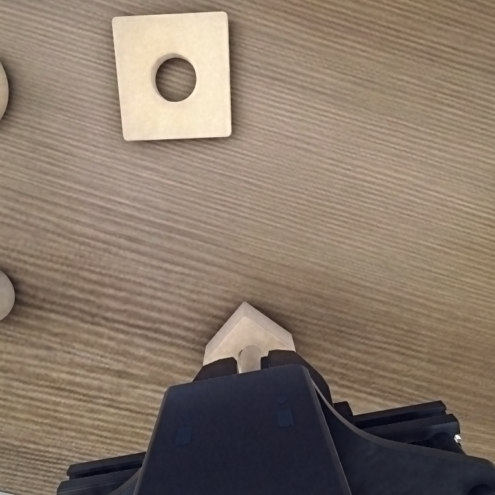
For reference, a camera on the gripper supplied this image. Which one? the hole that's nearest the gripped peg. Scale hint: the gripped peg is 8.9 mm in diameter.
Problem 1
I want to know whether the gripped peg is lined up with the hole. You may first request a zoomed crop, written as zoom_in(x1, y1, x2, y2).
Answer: zoom_in(190, 280, 290, 380)
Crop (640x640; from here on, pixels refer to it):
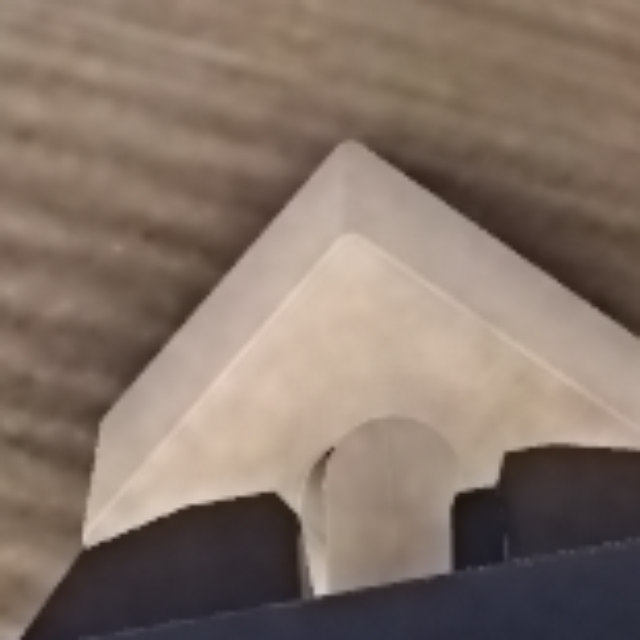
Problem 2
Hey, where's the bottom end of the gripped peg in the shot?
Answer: (392, 475)
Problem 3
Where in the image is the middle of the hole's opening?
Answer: (372, 504)
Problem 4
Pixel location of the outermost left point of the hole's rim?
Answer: (300, 506)
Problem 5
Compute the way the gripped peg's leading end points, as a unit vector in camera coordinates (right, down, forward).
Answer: [-0.03, -0.20, 0.98]
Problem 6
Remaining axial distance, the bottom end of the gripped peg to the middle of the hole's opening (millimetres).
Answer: 9 mm
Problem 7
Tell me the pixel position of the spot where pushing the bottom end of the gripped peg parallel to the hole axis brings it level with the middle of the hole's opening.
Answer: (389, 409)
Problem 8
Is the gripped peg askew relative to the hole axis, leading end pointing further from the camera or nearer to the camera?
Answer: Further
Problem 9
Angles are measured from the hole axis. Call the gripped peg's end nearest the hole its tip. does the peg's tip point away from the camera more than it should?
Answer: yes
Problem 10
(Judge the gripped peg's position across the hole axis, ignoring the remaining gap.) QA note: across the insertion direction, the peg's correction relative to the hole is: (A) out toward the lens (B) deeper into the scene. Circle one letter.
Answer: B
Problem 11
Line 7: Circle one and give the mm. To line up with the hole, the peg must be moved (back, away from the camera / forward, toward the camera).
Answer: Back, away from the camera, 7 mm
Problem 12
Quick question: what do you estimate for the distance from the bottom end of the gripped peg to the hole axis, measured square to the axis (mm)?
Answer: 7
